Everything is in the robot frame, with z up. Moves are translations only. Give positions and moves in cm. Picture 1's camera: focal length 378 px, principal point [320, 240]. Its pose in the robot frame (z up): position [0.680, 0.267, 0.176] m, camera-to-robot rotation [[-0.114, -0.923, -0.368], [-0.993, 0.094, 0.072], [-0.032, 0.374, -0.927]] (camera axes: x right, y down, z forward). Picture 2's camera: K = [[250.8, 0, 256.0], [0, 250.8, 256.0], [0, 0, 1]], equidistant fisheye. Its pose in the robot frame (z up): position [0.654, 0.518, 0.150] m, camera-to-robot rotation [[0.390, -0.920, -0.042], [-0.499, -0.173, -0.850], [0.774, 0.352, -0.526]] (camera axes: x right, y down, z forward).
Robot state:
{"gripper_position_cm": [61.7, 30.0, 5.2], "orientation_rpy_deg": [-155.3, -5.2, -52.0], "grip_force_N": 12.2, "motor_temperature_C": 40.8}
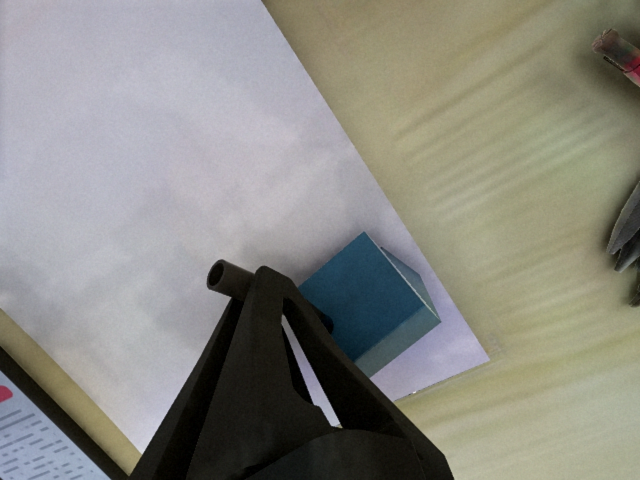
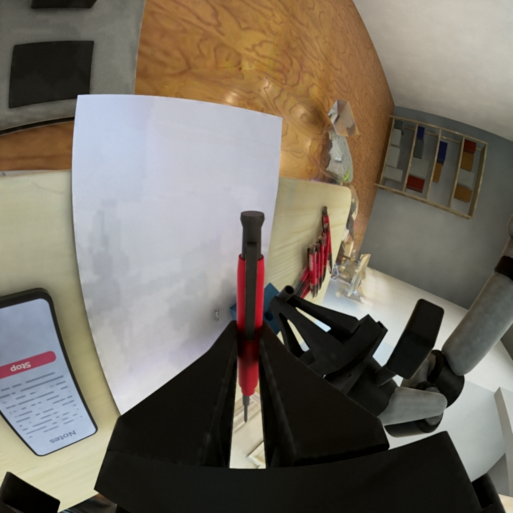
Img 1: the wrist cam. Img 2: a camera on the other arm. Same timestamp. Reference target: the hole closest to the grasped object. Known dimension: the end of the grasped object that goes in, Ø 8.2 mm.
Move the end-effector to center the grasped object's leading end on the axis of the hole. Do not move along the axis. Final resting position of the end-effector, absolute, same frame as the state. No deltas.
[61.4, 30.1, 5.5]

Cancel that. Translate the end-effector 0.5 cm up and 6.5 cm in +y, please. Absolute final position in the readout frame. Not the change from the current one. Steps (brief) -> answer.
Now at [61.7, 30.0, 5.2]
Move by [0.0, 6.5, 0.5]
x: 61.7 + 0.0 = 61.7
y: 30.0 + 6.5 = 36.5
z: 5.2 + 0.5 = 5.7
Answer: [61.7, 36.5, 5.7]
